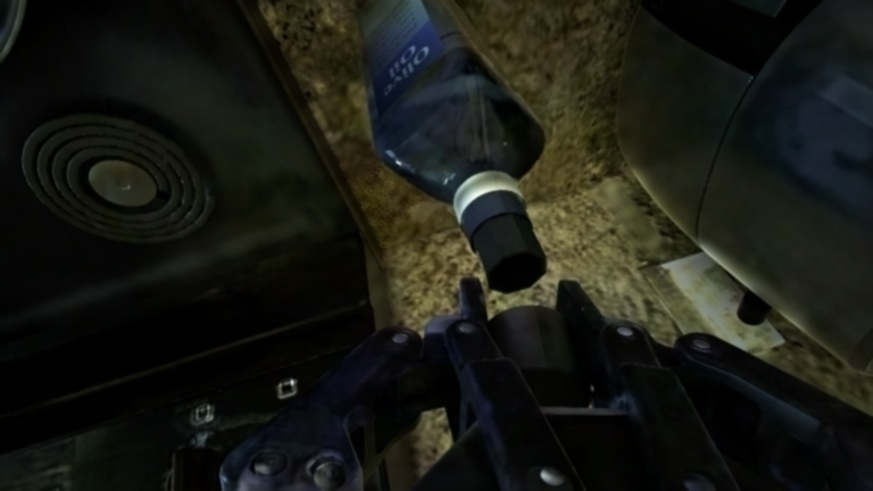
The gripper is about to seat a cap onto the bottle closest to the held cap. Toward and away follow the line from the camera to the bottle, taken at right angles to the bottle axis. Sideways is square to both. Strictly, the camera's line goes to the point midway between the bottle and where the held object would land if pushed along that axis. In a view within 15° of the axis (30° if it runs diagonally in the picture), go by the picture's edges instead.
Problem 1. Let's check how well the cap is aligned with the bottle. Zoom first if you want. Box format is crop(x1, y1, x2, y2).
crop(360, 220, 590, 450)
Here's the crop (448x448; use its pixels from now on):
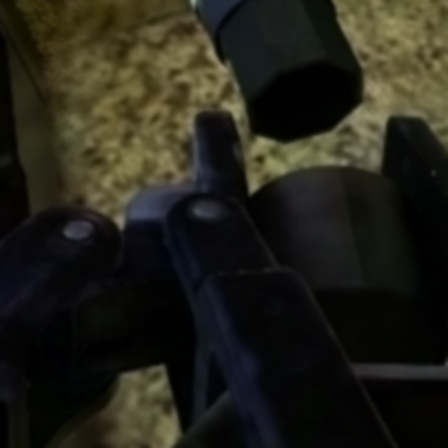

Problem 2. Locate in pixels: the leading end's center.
(324, 231)

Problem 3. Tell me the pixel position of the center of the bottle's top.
(304, 102)

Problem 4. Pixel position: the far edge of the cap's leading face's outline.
(344, 288)

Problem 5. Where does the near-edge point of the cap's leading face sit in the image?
(300, 167)

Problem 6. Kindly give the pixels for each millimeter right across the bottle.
4.9

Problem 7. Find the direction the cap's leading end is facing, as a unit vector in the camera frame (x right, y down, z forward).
[0.03, -0.58, 0.82]

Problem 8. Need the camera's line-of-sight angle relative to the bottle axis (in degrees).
53°

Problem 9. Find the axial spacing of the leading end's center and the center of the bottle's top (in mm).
33 mm

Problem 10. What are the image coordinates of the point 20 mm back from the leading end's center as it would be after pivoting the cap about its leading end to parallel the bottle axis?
(365, 336)

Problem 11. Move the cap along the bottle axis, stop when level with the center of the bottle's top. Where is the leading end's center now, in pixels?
(270, 93)

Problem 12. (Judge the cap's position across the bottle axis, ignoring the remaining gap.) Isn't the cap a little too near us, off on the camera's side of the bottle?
Yes

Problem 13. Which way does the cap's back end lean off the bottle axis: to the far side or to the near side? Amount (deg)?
near side, 14°

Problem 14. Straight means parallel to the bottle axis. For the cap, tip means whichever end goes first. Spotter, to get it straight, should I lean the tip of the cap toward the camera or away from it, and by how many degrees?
Toward the camera, 14°

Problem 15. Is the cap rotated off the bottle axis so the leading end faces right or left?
right

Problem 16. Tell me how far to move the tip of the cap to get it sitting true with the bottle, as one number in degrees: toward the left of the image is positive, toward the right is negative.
8°

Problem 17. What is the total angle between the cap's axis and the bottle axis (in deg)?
16°
